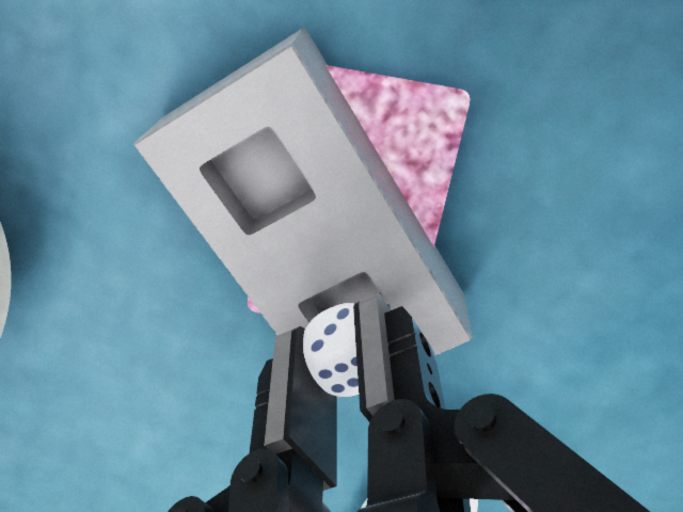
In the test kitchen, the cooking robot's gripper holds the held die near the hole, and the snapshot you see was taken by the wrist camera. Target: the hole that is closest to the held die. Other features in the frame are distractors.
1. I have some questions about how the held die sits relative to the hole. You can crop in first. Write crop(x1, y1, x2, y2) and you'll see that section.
crop(250, 220, 460, 430)
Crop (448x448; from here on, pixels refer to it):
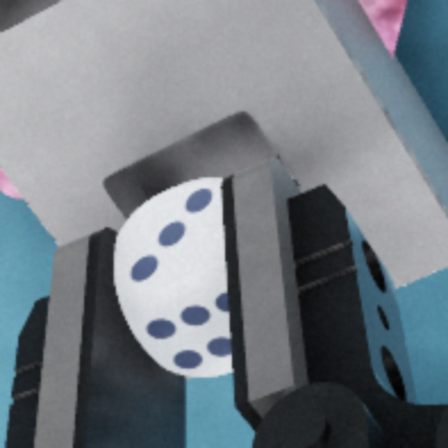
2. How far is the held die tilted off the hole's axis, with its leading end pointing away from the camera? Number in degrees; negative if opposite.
-10.3
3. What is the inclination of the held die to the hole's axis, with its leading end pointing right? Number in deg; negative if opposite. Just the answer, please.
-7.2
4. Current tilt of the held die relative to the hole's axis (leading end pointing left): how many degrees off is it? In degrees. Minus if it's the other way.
7.2
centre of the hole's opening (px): (215, 209)
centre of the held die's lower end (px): (203, 226)
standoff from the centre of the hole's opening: 8.7 mm
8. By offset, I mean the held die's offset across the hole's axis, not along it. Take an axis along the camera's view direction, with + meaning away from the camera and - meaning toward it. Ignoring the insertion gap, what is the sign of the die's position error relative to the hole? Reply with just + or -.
-
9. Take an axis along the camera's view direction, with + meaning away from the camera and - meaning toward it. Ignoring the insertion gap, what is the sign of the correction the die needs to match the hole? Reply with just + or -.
+
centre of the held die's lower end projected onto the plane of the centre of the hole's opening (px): (207, 191)
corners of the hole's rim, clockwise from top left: (97, 180), (247, 106), (333, 237), (186, 303)
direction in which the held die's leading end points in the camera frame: [-0.04, -0.62, 0.79]
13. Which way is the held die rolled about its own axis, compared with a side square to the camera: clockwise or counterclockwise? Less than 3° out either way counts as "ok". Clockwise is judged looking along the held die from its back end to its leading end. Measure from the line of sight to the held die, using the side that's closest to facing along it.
counterclockwise
